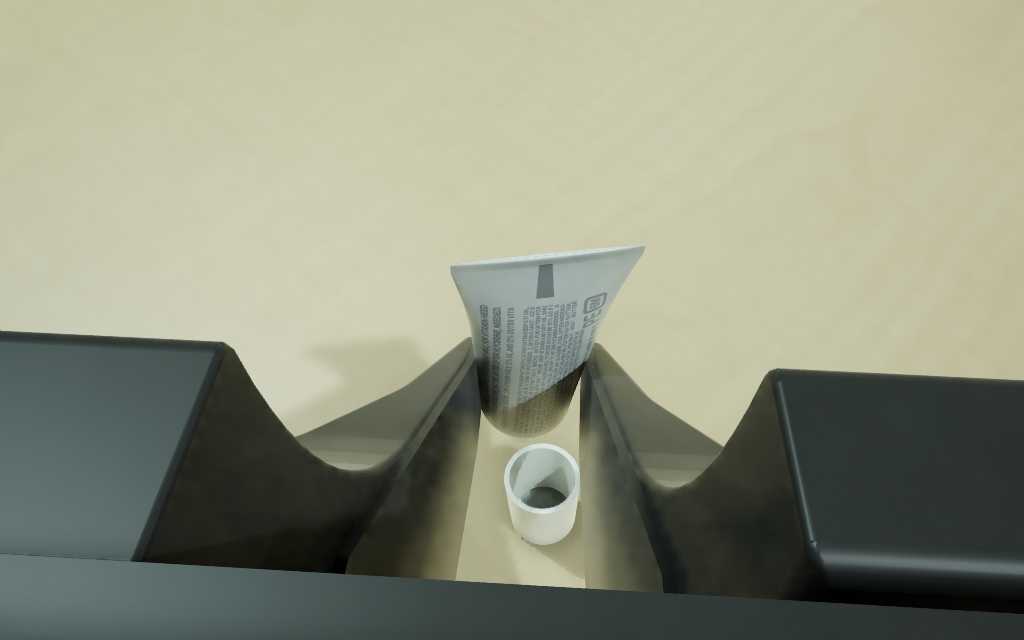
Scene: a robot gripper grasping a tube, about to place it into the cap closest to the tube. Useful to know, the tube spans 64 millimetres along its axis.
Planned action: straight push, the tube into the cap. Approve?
Not yet. Tilt the tube's tail end 4° to the left and 8° away from the viewer, pivoting on its bottom. Move the tube 4.0 mm to the right and 3.8 mm toward the viewer. Then slide it straight in.
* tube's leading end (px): (520, 426)
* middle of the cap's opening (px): (542, 477)
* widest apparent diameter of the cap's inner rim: 65 px
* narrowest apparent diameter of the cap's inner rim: 60 px
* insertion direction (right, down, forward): [0.03, 0.56, 0.83]
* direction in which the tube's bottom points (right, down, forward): [-0.05, 0.44, 0.90]
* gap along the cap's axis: 14.7 mm
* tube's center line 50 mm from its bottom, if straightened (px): (512, 262)
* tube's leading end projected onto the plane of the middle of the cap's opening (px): (521, 460)
